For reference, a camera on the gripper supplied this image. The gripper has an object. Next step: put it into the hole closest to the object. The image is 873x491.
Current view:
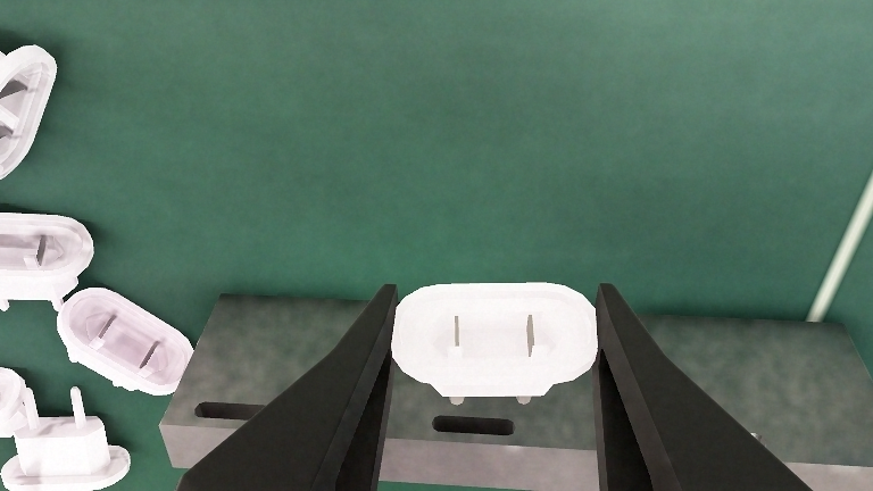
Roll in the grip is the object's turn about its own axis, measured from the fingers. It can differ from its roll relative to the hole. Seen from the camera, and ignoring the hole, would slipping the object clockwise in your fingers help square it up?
Yes

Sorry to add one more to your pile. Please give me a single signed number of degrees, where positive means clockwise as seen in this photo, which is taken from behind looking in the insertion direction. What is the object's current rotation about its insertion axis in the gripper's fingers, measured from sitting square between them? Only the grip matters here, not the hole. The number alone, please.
-4

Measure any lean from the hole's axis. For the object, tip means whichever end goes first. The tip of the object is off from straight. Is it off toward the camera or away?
away

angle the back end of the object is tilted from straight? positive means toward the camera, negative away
+18°

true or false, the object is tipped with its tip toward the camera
false

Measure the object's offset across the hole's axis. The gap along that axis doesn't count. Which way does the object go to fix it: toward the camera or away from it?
Away from the camera, 2.4 mm.

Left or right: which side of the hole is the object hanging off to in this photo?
right

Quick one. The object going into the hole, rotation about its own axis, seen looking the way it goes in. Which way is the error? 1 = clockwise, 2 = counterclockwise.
2

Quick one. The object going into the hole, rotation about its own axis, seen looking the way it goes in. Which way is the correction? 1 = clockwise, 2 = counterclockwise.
1

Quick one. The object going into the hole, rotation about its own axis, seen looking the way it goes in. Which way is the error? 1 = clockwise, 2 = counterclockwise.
2
